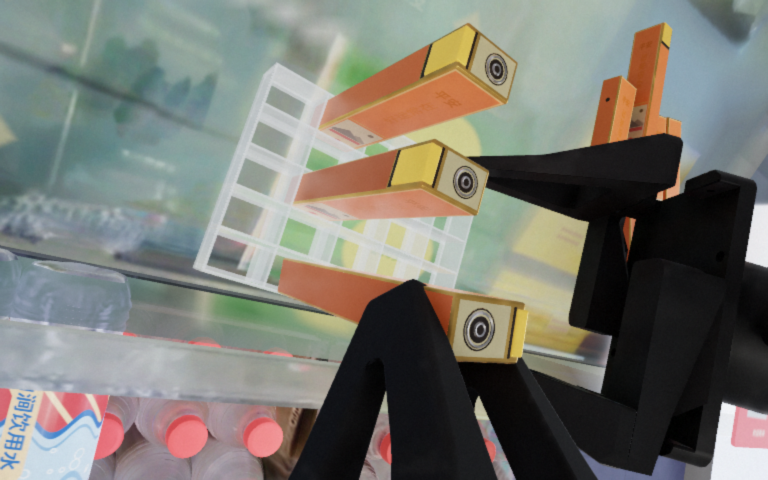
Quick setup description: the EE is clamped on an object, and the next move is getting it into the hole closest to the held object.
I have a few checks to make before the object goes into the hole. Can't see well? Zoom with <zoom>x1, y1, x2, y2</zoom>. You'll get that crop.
<zoom>250, 200, 410, 360</zoom>
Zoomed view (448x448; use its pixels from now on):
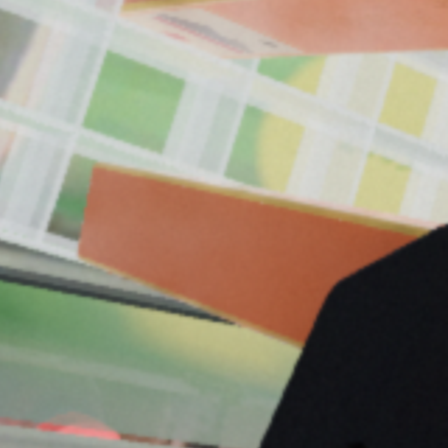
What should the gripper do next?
Turn the object 9 degrees clockwise, as seen from its rear end. Then slide it straight in.
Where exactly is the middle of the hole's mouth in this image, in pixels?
(132, 211)
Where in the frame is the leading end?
(155, 219)
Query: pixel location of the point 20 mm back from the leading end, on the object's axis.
(231, 241)
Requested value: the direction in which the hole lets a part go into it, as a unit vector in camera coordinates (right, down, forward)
[-0.54, -0.02, 0.84]
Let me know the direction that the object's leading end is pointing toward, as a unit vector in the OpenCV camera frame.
[-0.53, -0.04, 0.84]
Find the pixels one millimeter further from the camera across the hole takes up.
7.9
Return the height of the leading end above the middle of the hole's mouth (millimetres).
7
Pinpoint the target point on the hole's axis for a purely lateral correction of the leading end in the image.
(154, 216)
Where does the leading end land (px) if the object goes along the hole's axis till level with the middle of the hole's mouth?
(132, 214)
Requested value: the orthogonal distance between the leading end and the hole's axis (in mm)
0
